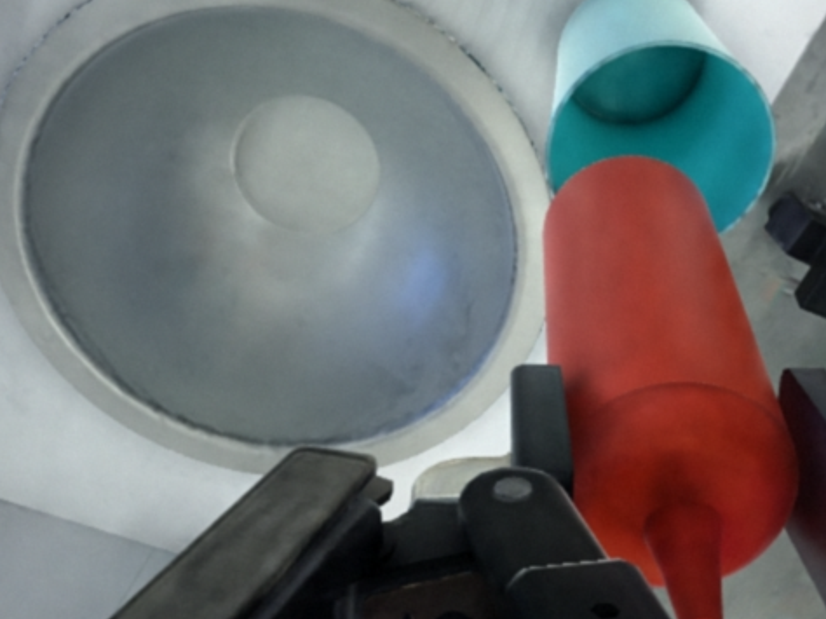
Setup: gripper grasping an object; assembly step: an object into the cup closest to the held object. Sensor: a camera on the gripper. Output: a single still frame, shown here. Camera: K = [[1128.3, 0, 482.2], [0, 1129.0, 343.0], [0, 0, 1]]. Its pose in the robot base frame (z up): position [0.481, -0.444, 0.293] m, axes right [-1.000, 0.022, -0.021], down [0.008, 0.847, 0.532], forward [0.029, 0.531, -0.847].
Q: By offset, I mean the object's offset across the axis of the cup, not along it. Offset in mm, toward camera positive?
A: -7.5 mm
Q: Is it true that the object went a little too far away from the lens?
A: Yes
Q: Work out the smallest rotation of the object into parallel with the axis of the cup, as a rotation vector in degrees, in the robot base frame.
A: [-1, 0, 0]
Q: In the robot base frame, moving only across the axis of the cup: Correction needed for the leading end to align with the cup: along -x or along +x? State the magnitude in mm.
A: 8.3 mm -x
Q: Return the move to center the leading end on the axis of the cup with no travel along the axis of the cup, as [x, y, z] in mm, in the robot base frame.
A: [-8.3, -10.0, 0.0]
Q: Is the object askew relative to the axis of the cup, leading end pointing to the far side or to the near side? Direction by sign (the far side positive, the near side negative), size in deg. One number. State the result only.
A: 1
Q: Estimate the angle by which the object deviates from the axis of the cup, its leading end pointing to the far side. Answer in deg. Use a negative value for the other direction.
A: 1
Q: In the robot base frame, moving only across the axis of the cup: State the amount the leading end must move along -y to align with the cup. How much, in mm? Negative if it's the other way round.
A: 10.0
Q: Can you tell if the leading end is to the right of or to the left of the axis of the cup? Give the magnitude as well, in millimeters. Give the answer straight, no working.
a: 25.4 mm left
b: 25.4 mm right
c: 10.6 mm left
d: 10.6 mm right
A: c
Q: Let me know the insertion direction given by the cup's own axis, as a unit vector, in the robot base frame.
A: [0.00, 0.00, -1.00]
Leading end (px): [625, 230]
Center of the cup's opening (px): [660, 154]
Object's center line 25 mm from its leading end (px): [636, 289]
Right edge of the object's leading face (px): [707, 210]
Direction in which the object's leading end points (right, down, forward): [0.03, -0.52, 0.85]
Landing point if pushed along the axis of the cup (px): [619, 198]
